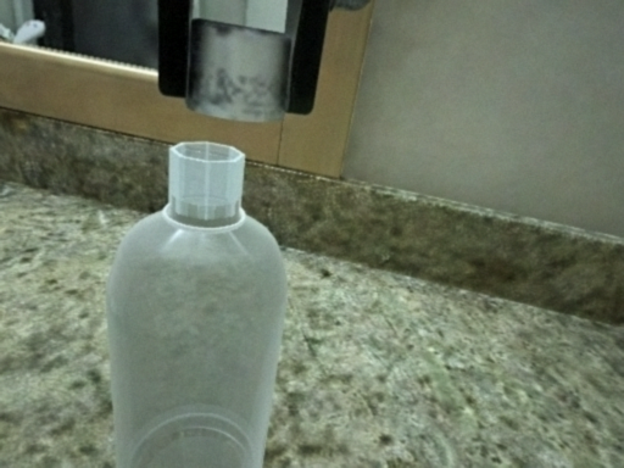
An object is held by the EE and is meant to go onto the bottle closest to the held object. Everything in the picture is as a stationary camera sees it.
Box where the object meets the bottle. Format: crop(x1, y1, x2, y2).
crop(100, 0, 370, 270)
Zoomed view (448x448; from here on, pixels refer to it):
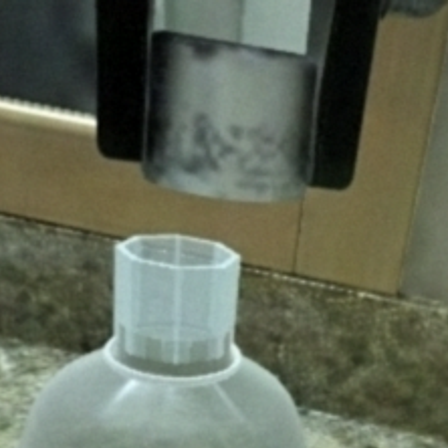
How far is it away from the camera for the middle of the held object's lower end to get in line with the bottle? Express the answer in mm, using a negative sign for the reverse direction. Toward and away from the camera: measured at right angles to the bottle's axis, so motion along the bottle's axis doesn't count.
+7.2
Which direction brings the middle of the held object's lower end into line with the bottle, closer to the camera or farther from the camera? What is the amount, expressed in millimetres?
farther, 7.2 mm
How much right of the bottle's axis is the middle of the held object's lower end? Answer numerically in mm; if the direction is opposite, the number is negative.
+7.3
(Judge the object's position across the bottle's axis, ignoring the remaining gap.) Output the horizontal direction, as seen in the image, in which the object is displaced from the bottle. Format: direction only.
right
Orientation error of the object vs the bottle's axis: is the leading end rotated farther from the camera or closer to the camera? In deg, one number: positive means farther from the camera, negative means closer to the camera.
-1
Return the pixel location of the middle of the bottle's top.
(179, 250)
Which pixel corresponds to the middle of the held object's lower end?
(224, 183)
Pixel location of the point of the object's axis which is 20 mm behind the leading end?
(234, 58)
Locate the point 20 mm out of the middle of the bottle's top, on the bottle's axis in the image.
(185, 141)
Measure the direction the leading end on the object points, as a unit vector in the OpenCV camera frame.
[-0.16, 0.90, 0.41]
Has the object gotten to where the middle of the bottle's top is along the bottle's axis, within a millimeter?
no
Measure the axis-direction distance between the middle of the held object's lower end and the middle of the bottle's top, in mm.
15.0 mm
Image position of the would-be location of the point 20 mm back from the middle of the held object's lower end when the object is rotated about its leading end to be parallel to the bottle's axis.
(234, 58)
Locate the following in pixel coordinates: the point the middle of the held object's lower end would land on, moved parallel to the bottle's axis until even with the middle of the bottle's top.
(218, 265)
